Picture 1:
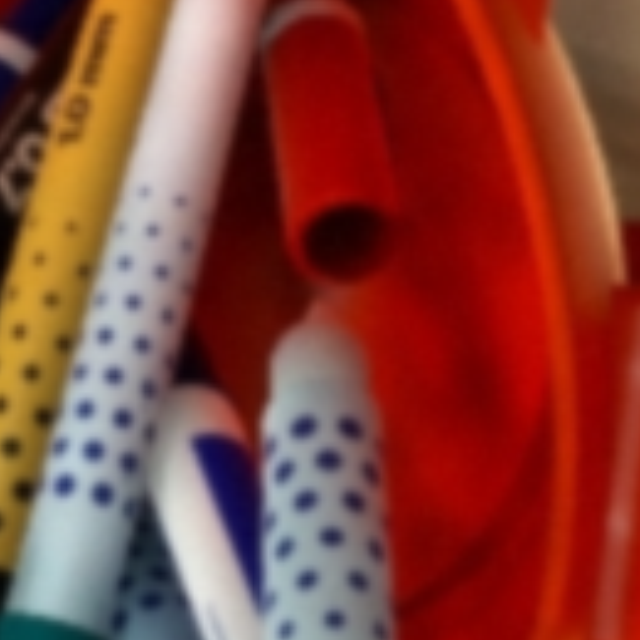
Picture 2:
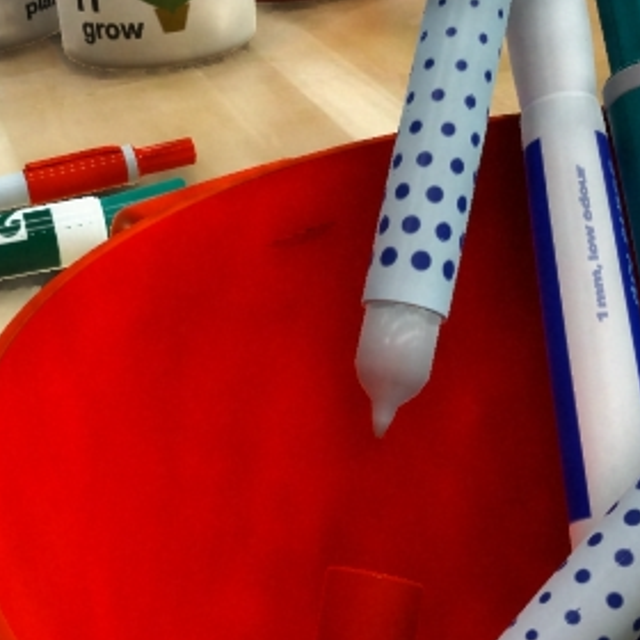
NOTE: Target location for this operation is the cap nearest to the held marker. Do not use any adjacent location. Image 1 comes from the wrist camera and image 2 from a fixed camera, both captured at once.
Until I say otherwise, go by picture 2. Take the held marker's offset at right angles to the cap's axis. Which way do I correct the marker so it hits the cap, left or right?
right
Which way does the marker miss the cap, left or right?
left
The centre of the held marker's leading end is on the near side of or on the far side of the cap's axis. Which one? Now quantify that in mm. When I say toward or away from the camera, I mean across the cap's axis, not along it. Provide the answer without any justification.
Near side, 7 mm
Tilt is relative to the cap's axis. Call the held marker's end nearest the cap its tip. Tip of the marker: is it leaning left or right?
Left.
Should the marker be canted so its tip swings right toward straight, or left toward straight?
Right
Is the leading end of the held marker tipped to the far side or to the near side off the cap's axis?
Far side
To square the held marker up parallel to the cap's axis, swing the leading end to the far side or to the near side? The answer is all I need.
Near side
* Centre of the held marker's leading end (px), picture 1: (318, 303)
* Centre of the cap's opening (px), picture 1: (348, 242)
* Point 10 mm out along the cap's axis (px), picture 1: (360, 310)
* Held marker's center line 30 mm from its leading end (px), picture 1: (326, 557)
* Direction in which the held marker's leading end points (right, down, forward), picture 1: [-0.03, -0.81, 0.59]
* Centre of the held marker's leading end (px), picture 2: (377, 437)
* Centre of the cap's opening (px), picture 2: (374, 576)
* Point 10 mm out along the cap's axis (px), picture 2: (388, 492)
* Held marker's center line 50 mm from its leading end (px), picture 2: (461, 36)
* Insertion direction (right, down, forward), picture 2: [-0.21, 0.95, -0.23]
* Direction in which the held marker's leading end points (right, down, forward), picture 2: [-0.24, 0.96, -0.16]
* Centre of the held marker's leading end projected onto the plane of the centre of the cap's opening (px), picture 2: (356, 567)
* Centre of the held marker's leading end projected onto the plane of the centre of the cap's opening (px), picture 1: (302, 196)
